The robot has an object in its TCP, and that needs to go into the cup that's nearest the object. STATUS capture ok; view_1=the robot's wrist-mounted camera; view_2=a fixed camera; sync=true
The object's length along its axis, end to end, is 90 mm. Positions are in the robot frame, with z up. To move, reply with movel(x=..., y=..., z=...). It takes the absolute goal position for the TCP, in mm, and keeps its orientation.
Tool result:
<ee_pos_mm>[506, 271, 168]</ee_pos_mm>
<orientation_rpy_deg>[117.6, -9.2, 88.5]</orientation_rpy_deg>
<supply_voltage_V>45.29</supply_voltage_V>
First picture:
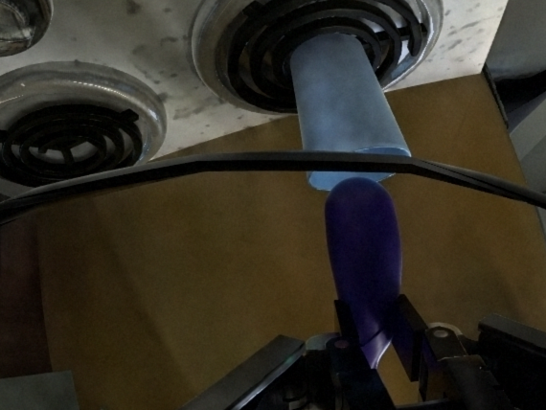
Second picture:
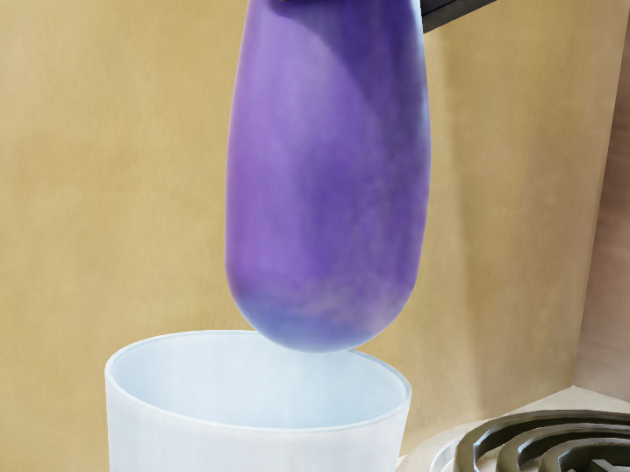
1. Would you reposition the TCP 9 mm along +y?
movel(x=506, y=280, z=168)
